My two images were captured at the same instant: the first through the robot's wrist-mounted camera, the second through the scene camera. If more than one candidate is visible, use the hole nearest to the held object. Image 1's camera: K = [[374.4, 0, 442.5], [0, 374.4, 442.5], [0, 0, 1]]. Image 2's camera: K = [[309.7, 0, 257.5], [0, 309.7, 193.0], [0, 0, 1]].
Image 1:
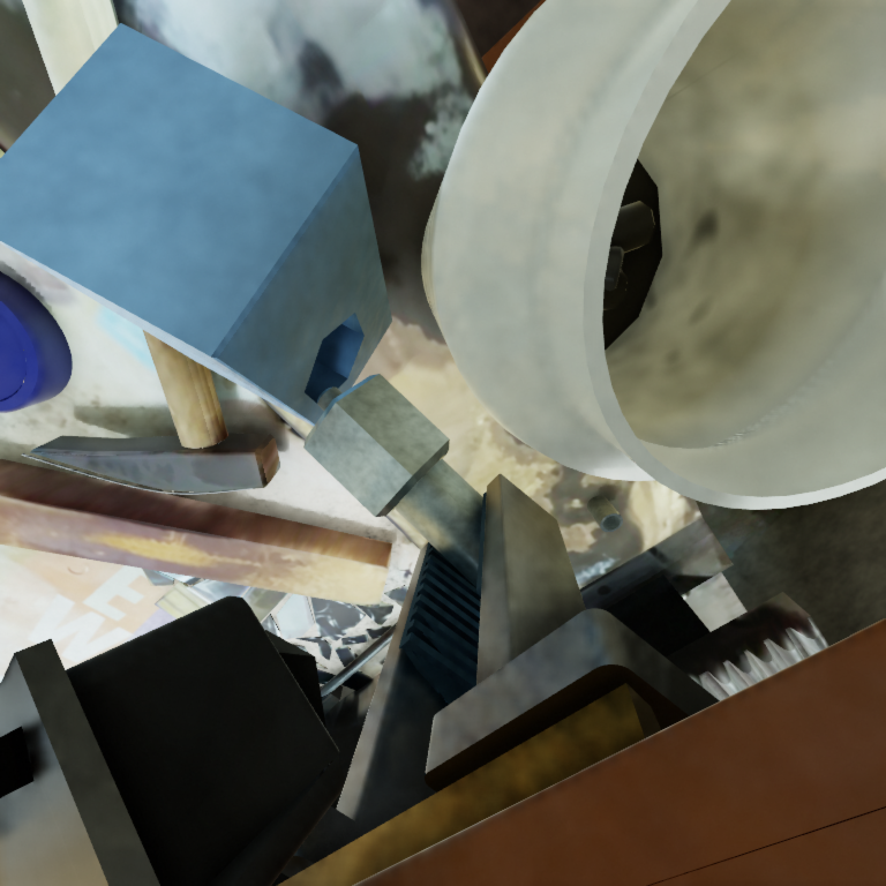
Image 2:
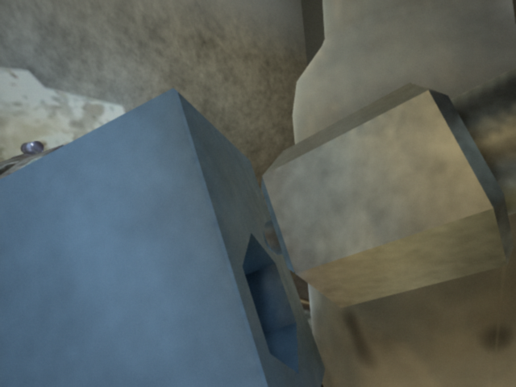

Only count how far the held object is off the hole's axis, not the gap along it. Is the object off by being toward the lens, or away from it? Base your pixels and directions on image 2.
Toward the lens, 13.0 mm.

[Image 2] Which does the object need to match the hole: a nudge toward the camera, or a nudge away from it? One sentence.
It needs a nudge away from the camera.

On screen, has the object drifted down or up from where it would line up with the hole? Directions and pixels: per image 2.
Up

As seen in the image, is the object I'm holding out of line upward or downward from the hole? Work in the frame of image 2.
upward

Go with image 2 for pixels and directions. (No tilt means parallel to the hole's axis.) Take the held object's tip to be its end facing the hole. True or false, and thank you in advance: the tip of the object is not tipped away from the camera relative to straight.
False

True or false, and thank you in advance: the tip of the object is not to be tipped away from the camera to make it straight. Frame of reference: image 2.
True

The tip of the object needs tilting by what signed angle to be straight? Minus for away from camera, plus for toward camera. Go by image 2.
+15°
